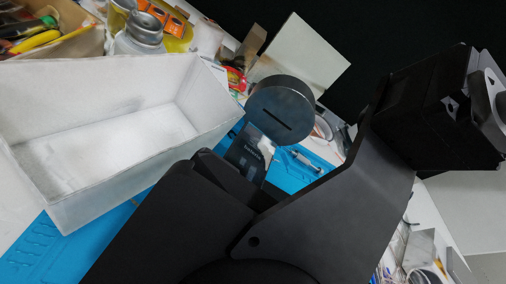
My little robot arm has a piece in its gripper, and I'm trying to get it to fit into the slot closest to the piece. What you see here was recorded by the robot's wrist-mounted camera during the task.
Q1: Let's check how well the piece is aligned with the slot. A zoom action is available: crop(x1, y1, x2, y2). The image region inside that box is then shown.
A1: crop(210, 90, 340, 220)
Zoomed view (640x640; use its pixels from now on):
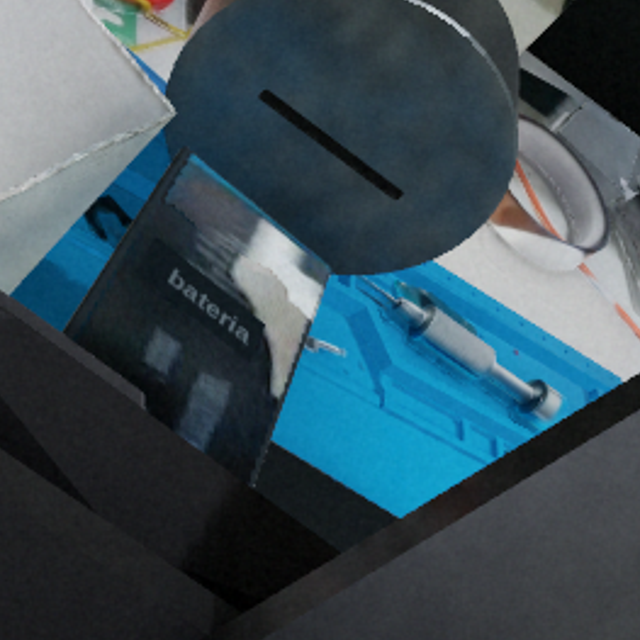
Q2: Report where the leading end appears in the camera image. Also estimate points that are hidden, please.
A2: (257, 209)
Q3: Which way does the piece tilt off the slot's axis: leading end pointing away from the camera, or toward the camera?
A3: Away
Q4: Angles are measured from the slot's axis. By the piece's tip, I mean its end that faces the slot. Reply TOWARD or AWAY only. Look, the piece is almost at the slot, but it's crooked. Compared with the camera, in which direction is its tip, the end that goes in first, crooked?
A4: AWAY
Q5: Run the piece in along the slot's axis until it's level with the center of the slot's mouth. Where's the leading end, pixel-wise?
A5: (284, 129)
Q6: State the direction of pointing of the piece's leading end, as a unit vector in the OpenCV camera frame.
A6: [0.32, -0.61, 0.73]
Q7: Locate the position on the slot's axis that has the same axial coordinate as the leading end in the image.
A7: (311, 228)
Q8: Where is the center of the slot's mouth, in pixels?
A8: (332, 146)
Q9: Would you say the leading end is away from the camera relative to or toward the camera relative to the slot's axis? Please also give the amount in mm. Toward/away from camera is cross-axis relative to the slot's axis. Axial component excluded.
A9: Toward, 1.1 mm
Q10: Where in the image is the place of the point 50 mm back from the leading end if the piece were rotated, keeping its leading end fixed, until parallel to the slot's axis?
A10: (207, 362)
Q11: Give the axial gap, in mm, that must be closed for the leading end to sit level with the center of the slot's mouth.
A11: 34.4 mm
